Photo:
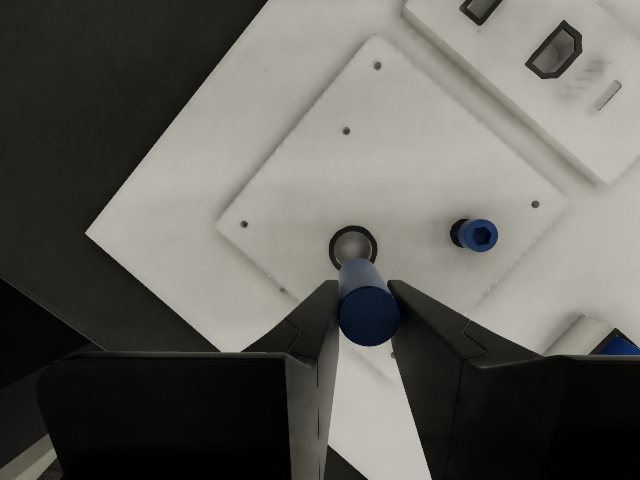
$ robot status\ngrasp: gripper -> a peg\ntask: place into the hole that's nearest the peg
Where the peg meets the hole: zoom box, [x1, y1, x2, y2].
[300, 190, 450, 340]
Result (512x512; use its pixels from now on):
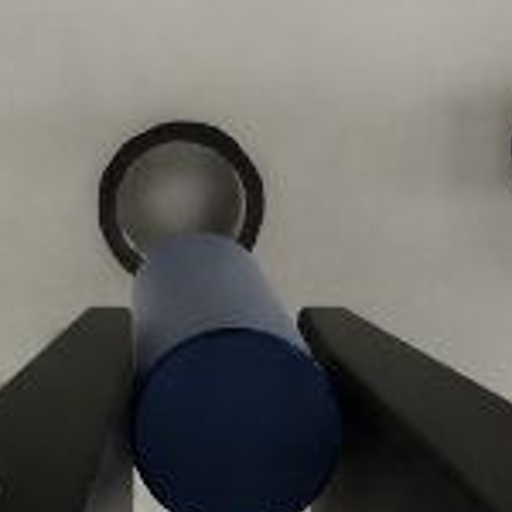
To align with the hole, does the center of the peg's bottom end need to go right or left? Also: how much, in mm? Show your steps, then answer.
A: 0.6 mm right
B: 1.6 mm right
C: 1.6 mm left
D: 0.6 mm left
Leading end at [199, 299], hole at [180, 206]
Gap along the axis ≈ 17.9 mm
Pushed straight in, it lands at [192, 275]
Its miss has a component of 12.1 px right
Scale that way ≈ 7.65 px/mm
Offset = 12.1 / 7.65 = 1.6 mm
Answer: C
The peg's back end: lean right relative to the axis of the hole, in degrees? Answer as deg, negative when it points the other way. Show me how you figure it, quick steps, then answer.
Leading end at [199, 299]
30 mm back along its center line: [216, 364]
If it were straight, that would be at [217, 359]
The difference has a component of 0.2 px left
At about 11.01 px/mm, that's 0.2 / 11.01 = 0.0 mm
Its back end leans asin(0.0 / 30) = 0° that way
Answer: 0
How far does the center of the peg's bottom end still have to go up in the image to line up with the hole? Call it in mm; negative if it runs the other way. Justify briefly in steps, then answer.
Leading end at [199, 299], hole at [180, 206]
Gap along the axis ≈ 17.9 mm
Pushed straight in, it lands at [192, 275]
Its miss has a component of 68.6 px down in the image
Scale that way ≈ 7.57 px/mm
Offset = 68.6 / 7.57 = 9.1 mm
Answer: 9.1
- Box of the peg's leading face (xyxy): [131, 232, 268, 367]
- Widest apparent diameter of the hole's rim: 131 px
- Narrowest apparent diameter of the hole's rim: 129 px
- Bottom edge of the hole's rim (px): [180, 271]
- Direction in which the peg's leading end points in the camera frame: [0.06, -0.09, 0.99]
